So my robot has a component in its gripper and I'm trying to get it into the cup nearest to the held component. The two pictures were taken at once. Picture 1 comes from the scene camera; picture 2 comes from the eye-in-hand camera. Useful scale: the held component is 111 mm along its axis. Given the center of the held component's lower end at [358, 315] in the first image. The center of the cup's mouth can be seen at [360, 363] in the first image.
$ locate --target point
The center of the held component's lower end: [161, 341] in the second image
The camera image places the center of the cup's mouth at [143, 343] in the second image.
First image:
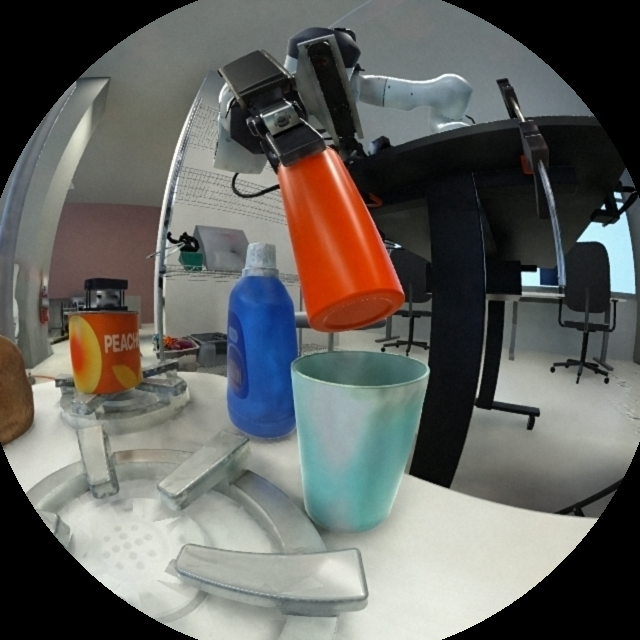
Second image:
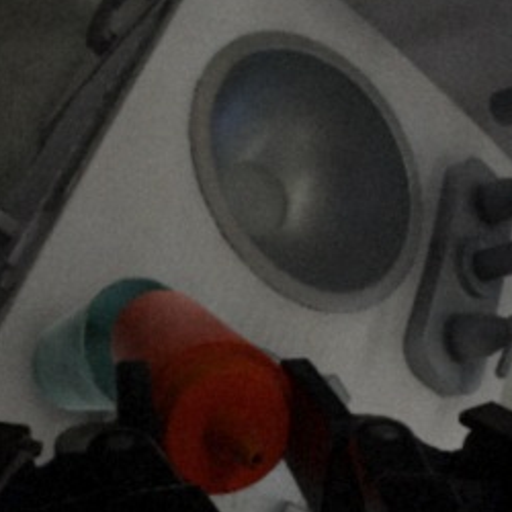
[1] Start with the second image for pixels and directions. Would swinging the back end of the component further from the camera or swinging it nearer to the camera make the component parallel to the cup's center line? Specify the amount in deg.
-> Further, 24 degrees
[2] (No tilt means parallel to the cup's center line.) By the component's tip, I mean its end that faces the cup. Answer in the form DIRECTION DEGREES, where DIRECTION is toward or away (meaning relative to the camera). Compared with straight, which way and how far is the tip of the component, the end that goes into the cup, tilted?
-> away 24
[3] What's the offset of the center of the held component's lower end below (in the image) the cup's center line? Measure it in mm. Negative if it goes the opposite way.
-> 1.1
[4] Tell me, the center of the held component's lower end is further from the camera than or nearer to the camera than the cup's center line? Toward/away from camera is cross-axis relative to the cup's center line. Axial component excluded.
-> Nearer
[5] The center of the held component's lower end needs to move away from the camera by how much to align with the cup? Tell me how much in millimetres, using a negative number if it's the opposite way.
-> 2.0
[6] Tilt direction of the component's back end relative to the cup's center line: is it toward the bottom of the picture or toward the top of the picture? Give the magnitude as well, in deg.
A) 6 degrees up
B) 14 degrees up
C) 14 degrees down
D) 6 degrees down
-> C
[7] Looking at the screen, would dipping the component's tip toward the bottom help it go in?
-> Yes
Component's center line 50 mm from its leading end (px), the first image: [325, 212]
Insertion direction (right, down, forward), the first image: [-0.02, 1.00, 0.07]
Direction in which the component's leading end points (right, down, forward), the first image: [0.22, 0.92, -0.34]
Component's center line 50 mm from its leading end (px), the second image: [191, 381]
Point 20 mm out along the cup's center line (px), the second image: [171, 335]
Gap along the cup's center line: 16.3 mm
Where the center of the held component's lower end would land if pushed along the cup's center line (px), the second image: [139, 347]
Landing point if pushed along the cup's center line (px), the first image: [356, 362]
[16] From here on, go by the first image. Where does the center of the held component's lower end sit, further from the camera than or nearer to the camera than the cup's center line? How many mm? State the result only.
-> Further, 1.8 mm
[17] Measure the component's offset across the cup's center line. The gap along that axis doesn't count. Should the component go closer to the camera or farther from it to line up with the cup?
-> Closer
